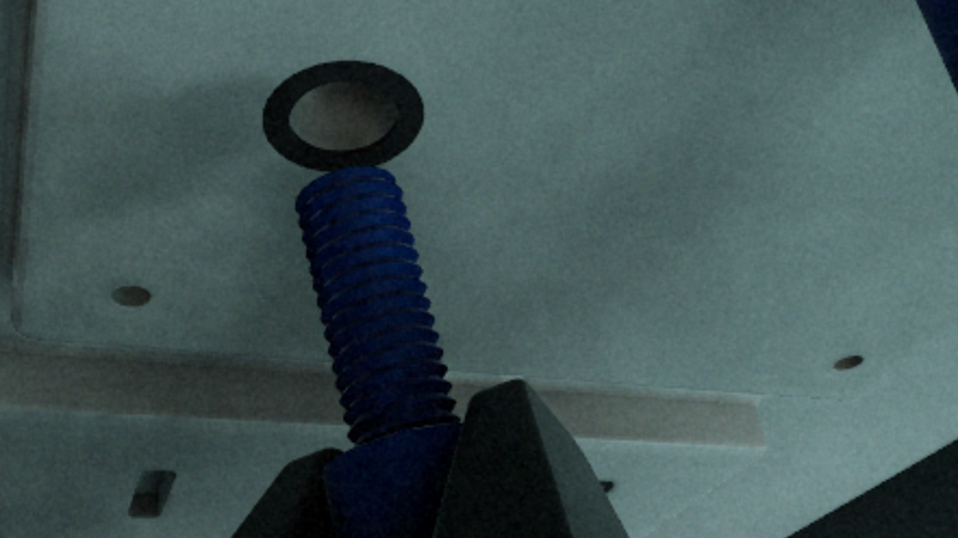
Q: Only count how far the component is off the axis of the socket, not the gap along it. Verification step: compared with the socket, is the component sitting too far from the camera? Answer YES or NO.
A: NO
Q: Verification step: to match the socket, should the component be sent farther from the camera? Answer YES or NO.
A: YES
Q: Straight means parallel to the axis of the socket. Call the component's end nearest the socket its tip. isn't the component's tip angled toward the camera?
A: yes
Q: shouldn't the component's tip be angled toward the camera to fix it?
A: no
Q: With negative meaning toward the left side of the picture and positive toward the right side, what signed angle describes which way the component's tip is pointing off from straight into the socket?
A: -7°
